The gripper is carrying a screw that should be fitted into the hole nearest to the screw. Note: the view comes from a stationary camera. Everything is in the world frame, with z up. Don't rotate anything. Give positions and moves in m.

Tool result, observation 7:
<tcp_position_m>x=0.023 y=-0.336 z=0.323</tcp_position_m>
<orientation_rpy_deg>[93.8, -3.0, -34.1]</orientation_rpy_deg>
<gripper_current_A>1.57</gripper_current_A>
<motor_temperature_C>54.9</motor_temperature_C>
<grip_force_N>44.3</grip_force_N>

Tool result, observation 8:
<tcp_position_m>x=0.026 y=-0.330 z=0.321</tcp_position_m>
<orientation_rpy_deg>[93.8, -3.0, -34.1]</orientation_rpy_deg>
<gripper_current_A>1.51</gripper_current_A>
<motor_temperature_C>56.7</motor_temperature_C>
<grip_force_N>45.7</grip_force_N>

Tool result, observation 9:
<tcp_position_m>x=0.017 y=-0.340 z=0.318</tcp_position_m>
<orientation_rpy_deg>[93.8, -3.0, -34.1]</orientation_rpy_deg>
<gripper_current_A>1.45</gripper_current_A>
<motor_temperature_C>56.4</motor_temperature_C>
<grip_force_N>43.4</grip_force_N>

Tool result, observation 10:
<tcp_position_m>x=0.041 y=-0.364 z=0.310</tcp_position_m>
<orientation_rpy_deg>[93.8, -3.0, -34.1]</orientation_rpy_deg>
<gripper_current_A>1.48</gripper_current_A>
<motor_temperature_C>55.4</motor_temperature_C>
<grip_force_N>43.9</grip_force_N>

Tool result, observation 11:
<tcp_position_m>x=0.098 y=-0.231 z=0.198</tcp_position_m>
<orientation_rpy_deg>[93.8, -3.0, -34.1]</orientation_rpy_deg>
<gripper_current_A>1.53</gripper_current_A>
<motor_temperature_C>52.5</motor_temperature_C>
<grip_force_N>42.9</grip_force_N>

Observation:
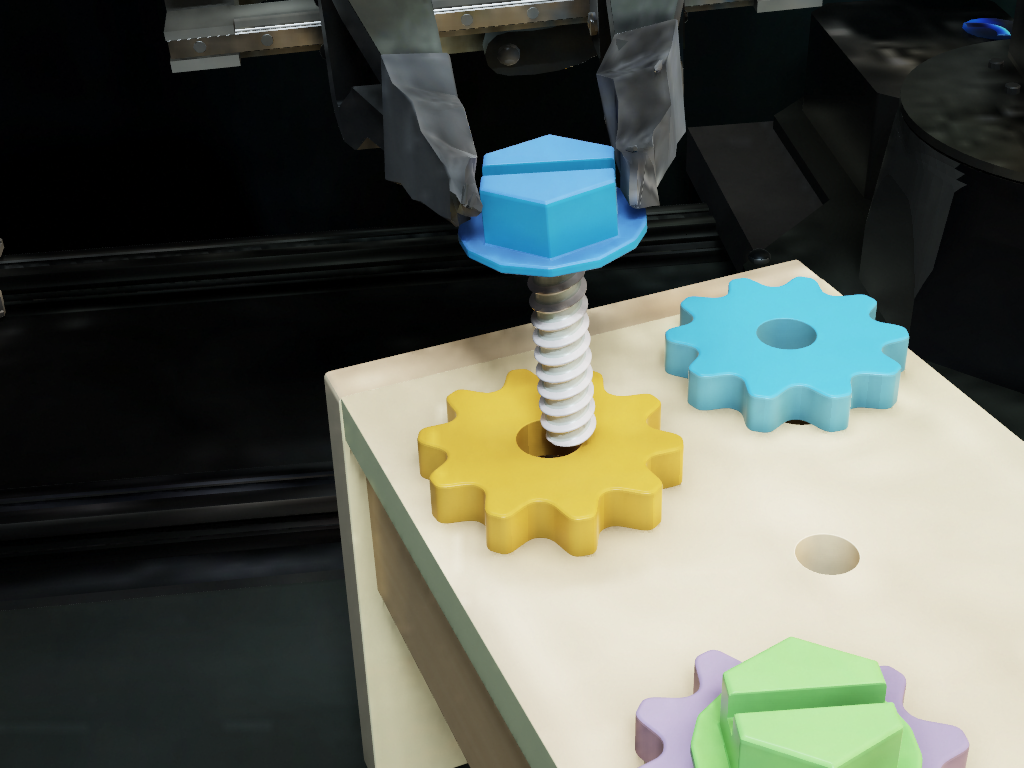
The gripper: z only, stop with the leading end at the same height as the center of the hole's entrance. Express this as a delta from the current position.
x=0.000 y=0.000 z=-0.001
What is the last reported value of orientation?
[93.8, -3.0, -34.1]
